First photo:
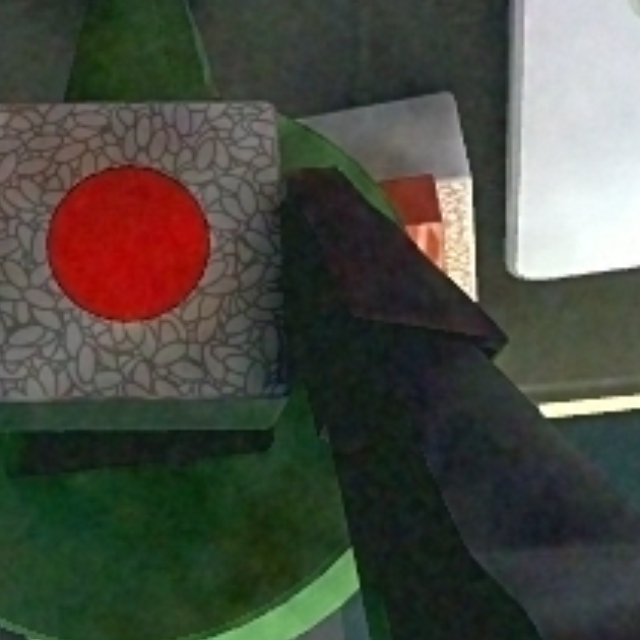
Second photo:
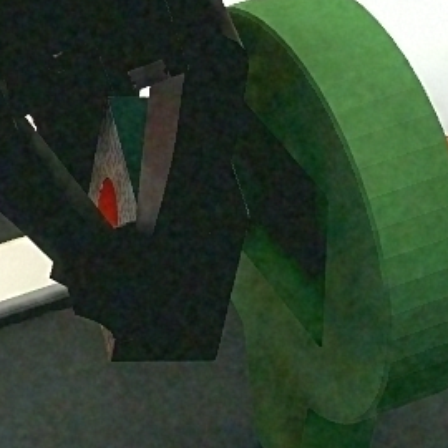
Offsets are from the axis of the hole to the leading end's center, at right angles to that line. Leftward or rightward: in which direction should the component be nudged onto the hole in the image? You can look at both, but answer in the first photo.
Leftward

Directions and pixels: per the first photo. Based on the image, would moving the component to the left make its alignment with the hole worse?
No

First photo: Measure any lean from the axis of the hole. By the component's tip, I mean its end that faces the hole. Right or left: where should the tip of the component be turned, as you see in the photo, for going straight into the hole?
right

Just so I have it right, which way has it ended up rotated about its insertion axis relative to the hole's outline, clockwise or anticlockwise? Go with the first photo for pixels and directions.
Clockwise

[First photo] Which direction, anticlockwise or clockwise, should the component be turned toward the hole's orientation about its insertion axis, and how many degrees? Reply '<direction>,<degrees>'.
anticlockwise,2

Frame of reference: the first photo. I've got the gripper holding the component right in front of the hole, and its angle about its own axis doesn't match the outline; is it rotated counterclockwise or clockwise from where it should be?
It's rotated 2° clockwise from where it should be.

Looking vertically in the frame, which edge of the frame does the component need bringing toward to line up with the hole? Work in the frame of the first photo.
The bottom edge

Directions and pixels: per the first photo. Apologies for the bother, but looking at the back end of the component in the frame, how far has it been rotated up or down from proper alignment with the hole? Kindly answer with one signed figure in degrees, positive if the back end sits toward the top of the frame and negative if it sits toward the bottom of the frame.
-10°

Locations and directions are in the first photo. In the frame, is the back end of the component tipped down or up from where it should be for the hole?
down
